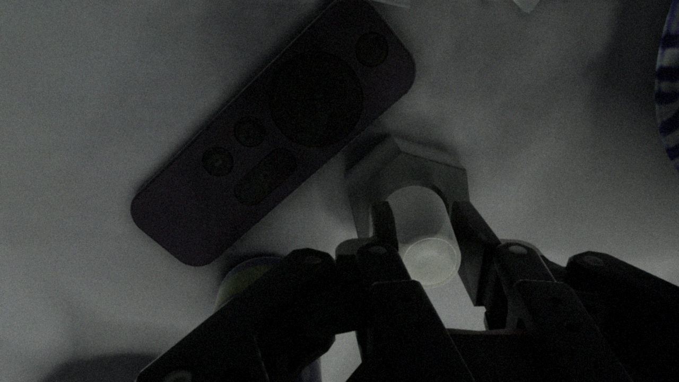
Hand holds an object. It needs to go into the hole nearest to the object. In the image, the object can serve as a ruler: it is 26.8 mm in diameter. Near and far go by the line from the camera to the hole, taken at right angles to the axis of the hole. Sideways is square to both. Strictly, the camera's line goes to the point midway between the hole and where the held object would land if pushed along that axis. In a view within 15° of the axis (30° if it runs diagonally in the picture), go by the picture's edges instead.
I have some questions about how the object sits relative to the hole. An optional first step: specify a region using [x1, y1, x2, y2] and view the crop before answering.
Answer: [330, 140, 490, 300]
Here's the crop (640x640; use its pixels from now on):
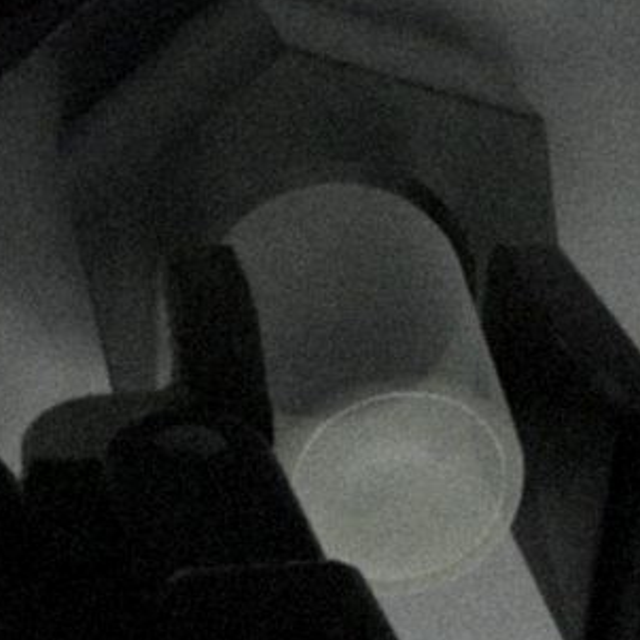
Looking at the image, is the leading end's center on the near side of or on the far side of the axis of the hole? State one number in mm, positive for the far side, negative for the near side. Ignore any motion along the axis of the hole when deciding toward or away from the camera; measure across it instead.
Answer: -2.1
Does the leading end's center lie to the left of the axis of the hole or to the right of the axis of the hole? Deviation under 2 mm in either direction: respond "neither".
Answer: neither
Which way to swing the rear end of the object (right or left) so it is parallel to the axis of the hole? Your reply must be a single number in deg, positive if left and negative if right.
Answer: -3
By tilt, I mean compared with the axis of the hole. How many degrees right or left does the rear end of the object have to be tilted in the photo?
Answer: 3° right.
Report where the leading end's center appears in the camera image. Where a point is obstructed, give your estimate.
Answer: (330, 303)
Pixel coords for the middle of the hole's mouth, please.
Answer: (330, 298)
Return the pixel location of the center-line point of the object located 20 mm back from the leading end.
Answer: (364, 401)
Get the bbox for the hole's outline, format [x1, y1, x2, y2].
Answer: [185, 161, 475, 427]
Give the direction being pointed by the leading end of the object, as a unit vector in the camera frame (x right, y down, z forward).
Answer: [0.00, -0.39, 0.92]
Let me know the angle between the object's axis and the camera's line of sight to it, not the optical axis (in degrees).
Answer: 28
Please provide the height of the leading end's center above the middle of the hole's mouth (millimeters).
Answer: 4.7
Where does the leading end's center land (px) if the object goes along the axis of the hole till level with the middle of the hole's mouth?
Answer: (321, 283)
